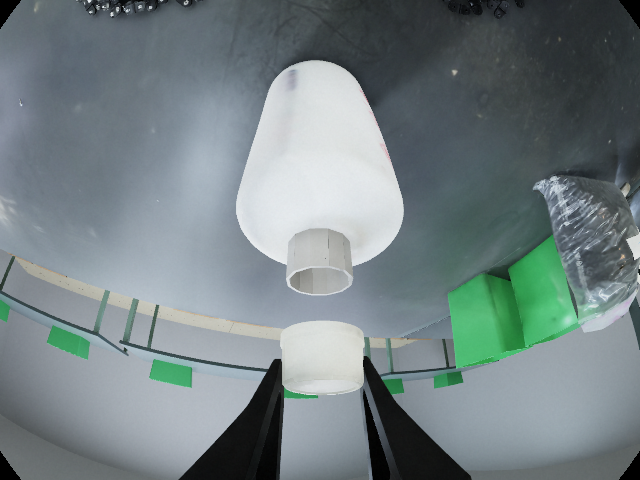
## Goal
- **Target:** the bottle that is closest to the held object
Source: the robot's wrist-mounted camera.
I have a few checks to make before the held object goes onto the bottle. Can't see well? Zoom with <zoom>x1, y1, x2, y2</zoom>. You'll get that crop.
<zoom>230, 240, 440, 450</zoom>
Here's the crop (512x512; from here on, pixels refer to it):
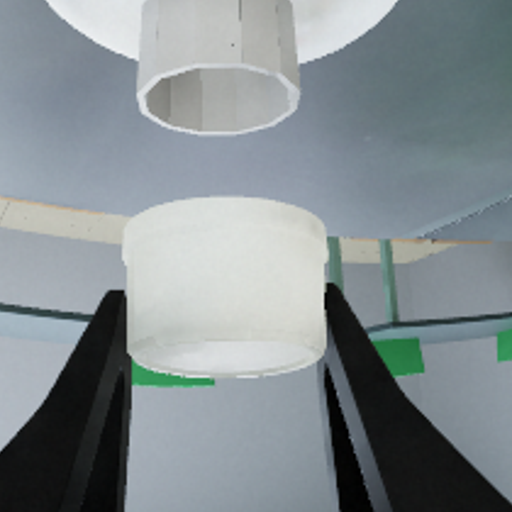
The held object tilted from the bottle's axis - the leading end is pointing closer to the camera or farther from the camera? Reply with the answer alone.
farther
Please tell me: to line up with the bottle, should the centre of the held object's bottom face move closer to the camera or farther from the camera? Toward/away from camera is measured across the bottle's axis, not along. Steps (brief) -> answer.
Leading end at (225, 236), bottle at (218, 103)
Gap along the axis ≈ 23.8 mm
Pushed straight on, it lands at (223, 129)
Its miss has a component of 26.1 px farther from the camera
Scale that way ≈ 2.04 px/mm
Offset = 26.1 / 2.04 = 12.8 mm
Answer: closer
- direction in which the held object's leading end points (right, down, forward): [-0.02, -0.71, 0.71]
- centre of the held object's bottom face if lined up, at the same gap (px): (220, 219)
